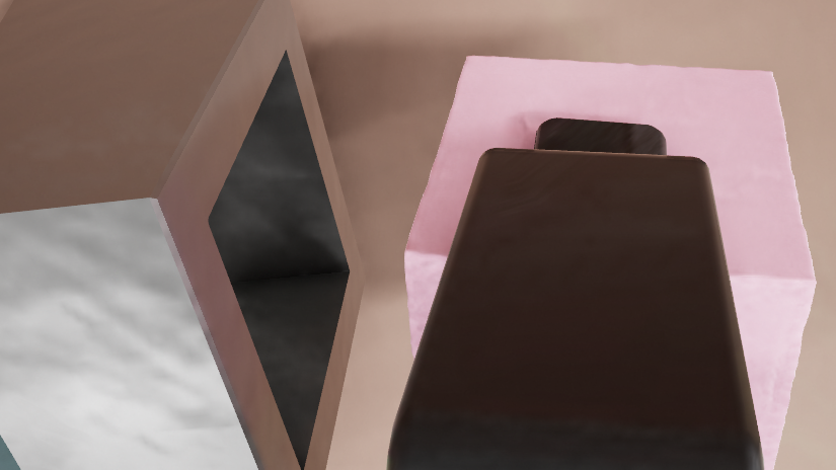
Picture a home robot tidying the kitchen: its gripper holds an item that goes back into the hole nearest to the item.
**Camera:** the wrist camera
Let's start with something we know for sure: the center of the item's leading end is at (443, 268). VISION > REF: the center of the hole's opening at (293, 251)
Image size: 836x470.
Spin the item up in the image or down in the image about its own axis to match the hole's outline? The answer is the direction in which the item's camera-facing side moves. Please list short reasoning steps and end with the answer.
Across its leading end, its midline runs from (434, 136) to (451, 378)
Matched to the hole, that would run from (435, 133) to (450, 382)
So it's rolled about 2° down in the image
Final answer: up

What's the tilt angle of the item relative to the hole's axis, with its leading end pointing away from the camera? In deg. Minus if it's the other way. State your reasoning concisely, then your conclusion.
If it were straight, the item would be seen about 81° from end-on
It's seen about 81° from end-on
Its rear end leans 81 - 81 = 0°
Final answer: 0

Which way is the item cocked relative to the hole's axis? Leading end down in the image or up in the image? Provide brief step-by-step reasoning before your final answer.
Leading end at (443, 268)
50 mm back along its center line: (709, 285)
If it were straight, that would be at (708, 243)
The difference has a component of 42.6 px down in the image
At about 5.41 px/mm, that's 42.6 / 5.41 = 7.9 mm
Its rear end leans asin(7.9 / 50) = 9° that way, so its leading end points up in the image
Final answer: up

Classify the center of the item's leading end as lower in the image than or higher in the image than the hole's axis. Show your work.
Leading end at (443, 268), hole at (293, 251)
Gap along the axis ≈ 32.1 mm
Pushed straight in, it lands at (280, 284)
Its miss has a component of 32.1 px down in the image
Scale that way ≈ 5.03 px/mm
Offset = 32.1 / 5.03 = 6.4 mm
Final answer: lower

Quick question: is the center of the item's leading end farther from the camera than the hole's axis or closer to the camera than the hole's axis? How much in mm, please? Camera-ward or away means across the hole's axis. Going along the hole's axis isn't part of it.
closer, 10.0 mm

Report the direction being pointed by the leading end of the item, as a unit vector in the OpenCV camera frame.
[-0.99, -0.05, 0.11]

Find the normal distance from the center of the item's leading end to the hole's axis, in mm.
11.9 mm
